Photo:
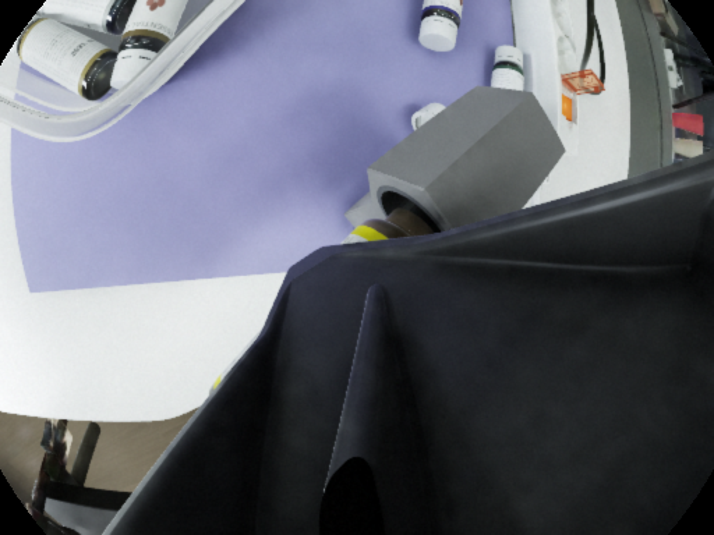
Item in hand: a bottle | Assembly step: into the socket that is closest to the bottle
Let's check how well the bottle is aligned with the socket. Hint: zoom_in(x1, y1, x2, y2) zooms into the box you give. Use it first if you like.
zoom_in(330, 140, 490, 300)
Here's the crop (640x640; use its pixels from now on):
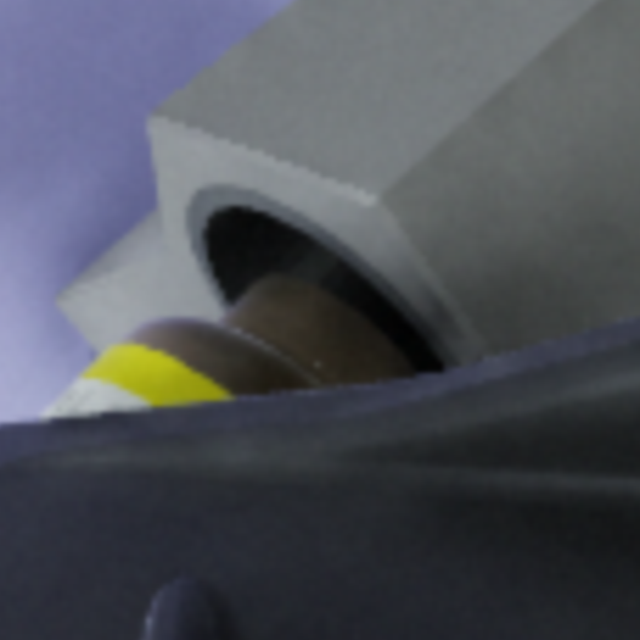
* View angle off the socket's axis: 71°
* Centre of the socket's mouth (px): (340, 359)

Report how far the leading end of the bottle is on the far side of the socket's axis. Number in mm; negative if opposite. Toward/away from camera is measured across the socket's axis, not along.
-6

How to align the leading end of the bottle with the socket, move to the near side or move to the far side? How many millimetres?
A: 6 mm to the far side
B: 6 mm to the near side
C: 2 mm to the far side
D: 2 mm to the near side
A
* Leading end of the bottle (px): (340, 362)
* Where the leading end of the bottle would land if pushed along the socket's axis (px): (364, 339)

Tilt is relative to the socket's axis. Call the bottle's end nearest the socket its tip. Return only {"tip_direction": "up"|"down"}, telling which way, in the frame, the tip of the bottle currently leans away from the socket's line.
{"tip_direction": "up"}

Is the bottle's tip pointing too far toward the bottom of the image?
No

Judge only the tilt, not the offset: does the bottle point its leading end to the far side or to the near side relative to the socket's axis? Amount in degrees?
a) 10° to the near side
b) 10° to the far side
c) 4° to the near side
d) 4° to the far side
d

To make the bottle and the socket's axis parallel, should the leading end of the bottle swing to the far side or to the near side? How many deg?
Near side, 4°
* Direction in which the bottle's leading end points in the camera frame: [0.67, -0.72, 0.17]
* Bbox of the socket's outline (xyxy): [204, 207, 489, 501]
